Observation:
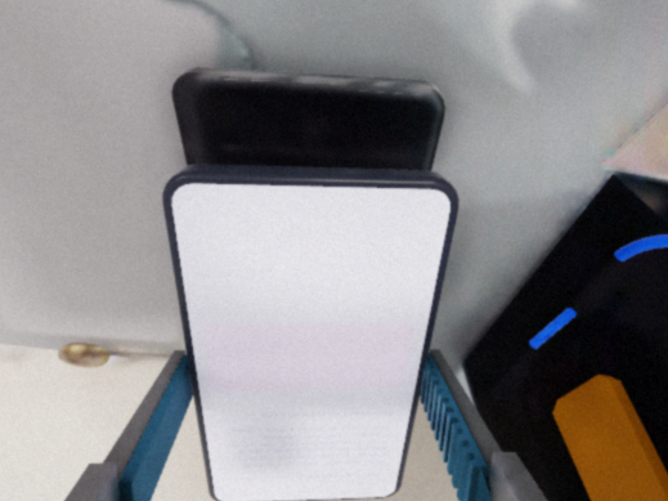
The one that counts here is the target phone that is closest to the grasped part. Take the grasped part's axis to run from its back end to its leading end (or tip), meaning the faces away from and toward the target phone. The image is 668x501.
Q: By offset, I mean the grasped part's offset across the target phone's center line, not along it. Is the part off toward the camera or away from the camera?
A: away from the camera
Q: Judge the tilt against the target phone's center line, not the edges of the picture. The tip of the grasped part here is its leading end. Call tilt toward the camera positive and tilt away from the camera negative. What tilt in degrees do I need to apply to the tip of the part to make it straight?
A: +12°
